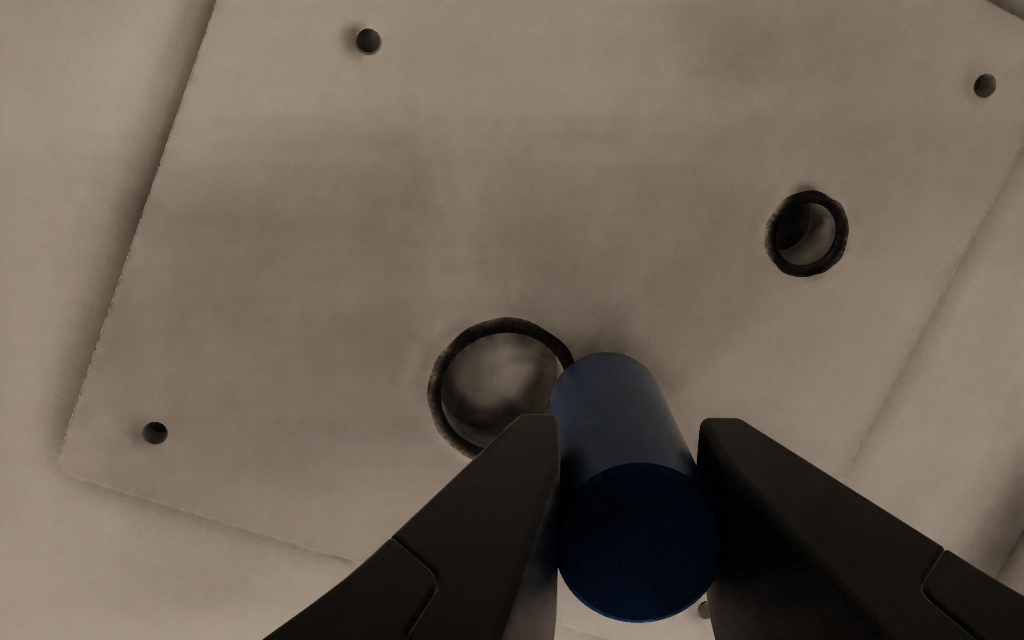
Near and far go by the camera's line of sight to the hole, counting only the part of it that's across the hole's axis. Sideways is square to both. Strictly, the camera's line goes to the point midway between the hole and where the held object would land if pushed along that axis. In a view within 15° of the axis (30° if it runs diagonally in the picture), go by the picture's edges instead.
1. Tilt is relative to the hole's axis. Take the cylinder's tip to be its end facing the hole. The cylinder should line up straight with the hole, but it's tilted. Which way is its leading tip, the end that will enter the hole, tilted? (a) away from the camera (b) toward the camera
a
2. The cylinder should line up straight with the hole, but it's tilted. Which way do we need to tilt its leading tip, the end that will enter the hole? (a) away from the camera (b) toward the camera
b
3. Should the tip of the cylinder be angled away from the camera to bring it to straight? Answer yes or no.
no
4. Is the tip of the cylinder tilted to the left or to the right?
The tip is tilted to the right.
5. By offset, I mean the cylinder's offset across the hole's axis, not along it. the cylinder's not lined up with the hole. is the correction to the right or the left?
to the left
